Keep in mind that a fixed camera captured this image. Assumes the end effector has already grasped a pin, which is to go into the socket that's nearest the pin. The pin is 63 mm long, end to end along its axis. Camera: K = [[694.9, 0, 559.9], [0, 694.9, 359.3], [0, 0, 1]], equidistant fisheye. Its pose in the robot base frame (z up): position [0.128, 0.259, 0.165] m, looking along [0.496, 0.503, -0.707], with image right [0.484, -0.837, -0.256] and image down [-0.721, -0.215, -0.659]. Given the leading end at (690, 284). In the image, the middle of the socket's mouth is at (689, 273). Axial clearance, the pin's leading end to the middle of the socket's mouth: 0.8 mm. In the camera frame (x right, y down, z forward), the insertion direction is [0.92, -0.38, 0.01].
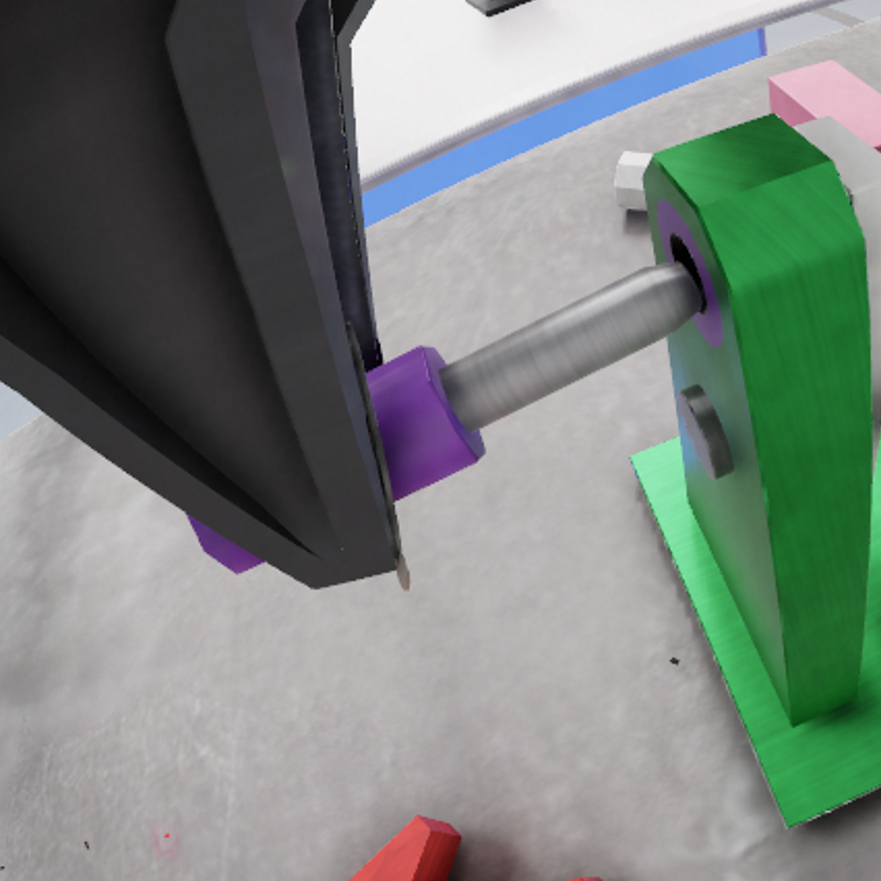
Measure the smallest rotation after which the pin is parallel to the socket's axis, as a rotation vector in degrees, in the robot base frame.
[3, 3, -1]

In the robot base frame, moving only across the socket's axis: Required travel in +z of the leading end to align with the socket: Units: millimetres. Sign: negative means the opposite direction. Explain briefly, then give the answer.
Move down in the image ≈ -1.2 mm, along [-0.46, -0.50, -0.73]
Move away from the camera ≈ 2.3 mm, along [0.51, 0.53, -0.68]
z: -1.2 × -0.73 + 2.3 × -0.68 = -0.7 mm
=> -0.7

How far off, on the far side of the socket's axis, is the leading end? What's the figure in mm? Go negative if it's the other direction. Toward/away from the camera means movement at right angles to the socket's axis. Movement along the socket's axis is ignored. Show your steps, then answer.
Leading end at (690, 284), socket at (689, 273)
Gap along the axis ≈ 0.8 mm
Pushed straight in, it lands at (697, 281)
Its miss has a component of 4.6 px towards the camera
Scale that way ≈ 2.03 px/mm
Offset = 4.6 / 2.03 = 2.3 mm
=> -2.3

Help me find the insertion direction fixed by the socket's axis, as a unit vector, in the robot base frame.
[0.73, -0.68, 0.01]

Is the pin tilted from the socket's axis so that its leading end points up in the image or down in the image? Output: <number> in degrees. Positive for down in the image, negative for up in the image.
-4
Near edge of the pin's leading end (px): (696, 282)
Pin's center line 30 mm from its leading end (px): (448, 404)
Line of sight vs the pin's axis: 79°
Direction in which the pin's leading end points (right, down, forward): [0.90, -0.44, -0.03]
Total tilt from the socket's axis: 4°
